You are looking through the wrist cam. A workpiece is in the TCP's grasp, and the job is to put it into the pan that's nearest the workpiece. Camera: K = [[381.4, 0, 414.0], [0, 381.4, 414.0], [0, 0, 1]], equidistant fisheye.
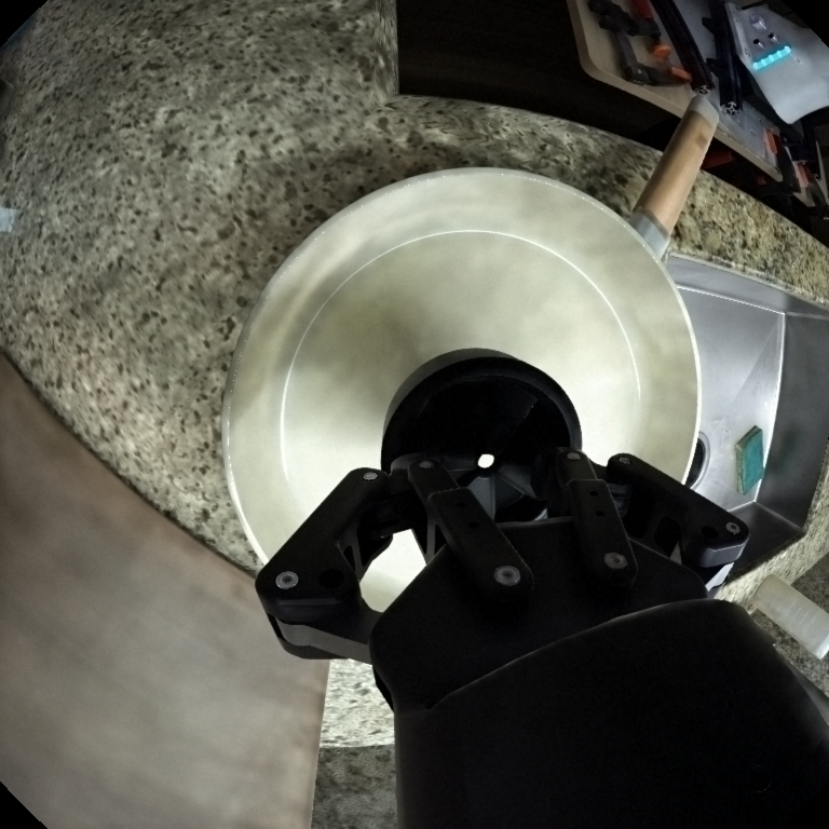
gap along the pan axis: 4.8 mm
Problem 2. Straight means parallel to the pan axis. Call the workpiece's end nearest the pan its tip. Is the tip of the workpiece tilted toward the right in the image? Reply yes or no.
yes
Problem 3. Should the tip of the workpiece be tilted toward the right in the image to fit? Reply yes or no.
no
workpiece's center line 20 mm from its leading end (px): (482, 454)
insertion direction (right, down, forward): [-0.15, -0.24, 0.96]
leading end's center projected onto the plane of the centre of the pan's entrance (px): (470, 435)
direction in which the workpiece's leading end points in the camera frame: [-0.05, -0.28, 0.96]
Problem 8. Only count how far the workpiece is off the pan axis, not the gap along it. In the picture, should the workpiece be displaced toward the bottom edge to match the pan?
Yes
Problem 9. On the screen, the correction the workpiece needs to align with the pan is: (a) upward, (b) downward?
(b) downward
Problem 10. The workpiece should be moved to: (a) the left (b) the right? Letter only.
b
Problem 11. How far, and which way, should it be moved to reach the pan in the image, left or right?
24.1 mm right
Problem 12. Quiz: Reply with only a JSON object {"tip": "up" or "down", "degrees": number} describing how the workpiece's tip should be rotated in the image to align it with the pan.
{"tip": "down", "degrees": 2}
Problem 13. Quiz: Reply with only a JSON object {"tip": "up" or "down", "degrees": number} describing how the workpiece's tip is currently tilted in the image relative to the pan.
{"tip": "up", "degrees": 2}
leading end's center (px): (473, 438)
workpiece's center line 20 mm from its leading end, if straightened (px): (487, 452)
